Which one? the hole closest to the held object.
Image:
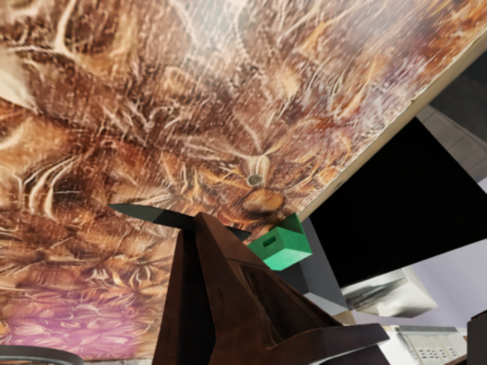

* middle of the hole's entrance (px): (269, 241)
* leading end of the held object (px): (246, 237)
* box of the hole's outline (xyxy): [262, 235, 276, 247]
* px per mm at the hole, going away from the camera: 1.3
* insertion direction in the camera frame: [0.64, 0.29, 0.71]
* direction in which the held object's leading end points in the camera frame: [0.61, 0.31, 0.73]
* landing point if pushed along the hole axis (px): (271, 242)

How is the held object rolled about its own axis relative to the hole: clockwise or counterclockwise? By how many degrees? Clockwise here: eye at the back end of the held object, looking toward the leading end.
counterclockwise, 8 degrees

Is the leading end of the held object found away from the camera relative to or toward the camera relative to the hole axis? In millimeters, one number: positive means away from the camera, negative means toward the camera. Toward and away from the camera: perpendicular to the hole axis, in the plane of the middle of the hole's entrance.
-1.5

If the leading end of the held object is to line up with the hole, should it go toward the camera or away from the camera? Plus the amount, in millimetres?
away, 1.5 mm

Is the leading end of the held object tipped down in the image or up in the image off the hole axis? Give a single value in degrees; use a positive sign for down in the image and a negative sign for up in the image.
1

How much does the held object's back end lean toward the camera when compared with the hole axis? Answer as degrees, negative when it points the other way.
2
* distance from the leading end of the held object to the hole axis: 1.6 mm
